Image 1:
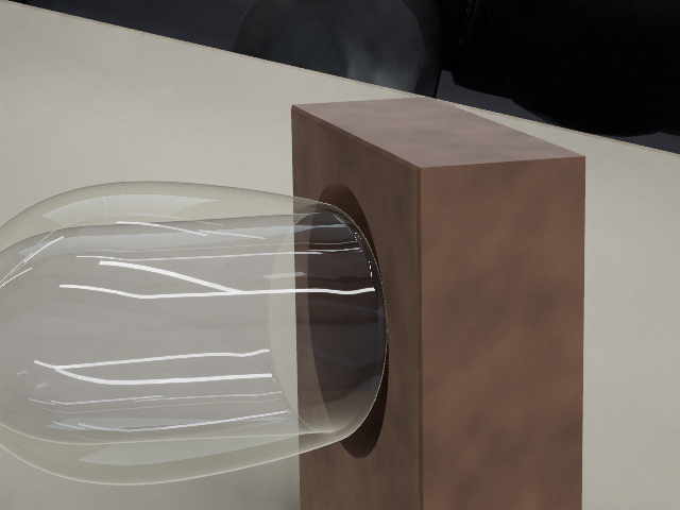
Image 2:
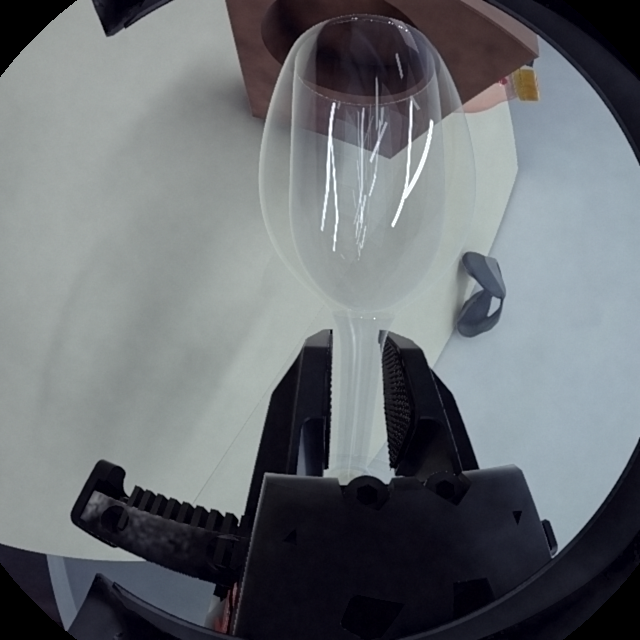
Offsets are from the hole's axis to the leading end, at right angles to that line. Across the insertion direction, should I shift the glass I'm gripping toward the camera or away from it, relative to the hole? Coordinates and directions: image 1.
I should shift it away from the camera.
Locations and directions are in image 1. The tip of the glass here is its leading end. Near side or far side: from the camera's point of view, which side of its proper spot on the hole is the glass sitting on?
Near side
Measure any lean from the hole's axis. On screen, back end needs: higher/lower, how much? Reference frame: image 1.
Lower, 1.7°
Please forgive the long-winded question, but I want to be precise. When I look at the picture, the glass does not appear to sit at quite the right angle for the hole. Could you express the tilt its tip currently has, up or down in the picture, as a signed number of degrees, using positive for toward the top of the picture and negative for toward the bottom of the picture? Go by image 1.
-1.7°
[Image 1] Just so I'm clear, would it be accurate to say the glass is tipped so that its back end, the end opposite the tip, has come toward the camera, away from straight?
Yes
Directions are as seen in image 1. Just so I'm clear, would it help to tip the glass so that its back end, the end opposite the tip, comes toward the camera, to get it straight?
No
